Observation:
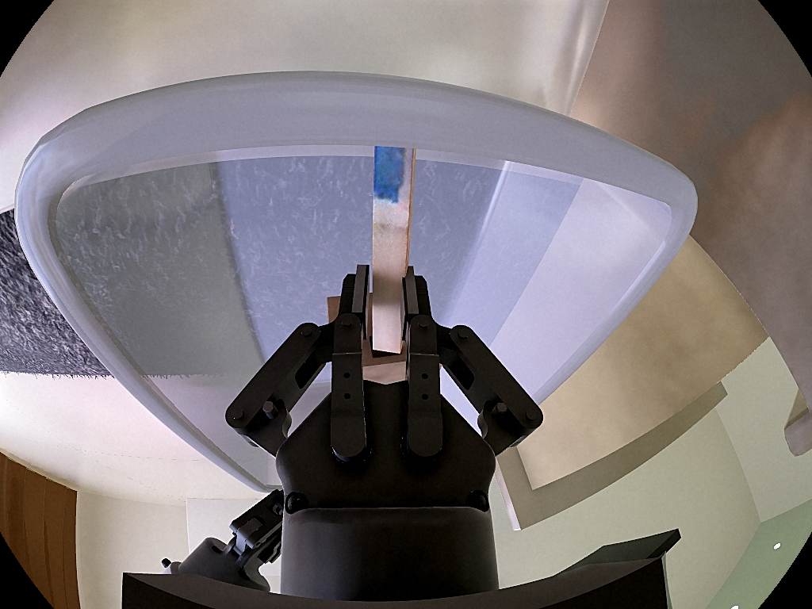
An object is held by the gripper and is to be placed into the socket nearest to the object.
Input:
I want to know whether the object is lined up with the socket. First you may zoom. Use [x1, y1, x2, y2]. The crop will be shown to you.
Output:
[320, 230, 470, 380]
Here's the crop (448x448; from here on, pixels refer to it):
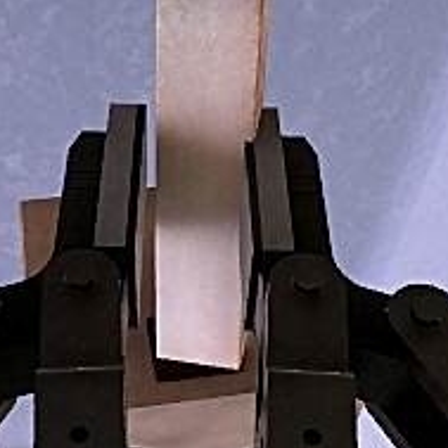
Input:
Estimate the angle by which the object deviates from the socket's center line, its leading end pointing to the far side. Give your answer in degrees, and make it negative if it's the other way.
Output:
-15
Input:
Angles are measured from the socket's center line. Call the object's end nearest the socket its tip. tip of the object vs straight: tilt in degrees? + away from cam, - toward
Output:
-15°
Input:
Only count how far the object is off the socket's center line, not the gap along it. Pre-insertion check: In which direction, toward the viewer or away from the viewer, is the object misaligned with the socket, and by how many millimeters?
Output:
Toward the viewer, 2.9 mm
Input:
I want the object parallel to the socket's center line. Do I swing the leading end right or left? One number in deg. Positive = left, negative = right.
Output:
1
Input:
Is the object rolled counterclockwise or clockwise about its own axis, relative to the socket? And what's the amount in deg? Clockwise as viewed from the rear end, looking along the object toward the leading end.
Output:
21° clockwise
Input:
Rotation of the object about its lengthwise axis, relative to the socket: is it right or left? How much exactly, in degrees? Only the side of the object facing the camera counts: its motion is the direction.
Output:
21° left
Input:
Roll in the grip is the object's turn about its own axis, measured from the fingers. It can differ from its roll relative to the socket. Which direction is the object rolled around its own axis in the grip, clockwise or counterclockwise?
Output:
clockwise
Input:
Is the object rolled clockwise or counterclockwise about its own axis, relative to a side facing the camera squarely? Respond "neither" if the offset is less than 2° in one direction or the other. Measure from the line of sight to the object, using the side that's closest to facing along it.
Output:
clockwise
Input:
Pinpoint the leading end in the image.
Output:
(202, 346)
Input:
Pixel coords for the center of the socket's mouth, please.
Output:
(203, 343)
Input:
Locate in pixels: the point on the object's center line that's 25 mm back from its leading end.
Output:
(206, 252)
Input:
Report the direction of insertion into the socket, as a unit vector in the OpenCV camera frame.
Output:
[-0.08, 0.66, 0.75]
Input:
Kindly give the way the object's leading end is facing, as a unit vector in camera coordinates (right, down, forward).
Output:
[-0.06, 0.83, 0.56]
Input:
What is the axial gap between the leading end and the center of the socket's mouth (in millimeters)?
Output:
2.9
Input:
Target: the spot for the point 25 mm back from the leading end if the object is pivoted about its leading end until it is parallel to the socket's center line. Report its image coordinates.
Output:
(207, 275)
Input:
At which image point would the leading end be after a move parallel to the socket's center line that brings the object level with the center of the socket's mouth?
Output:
(202, 353)
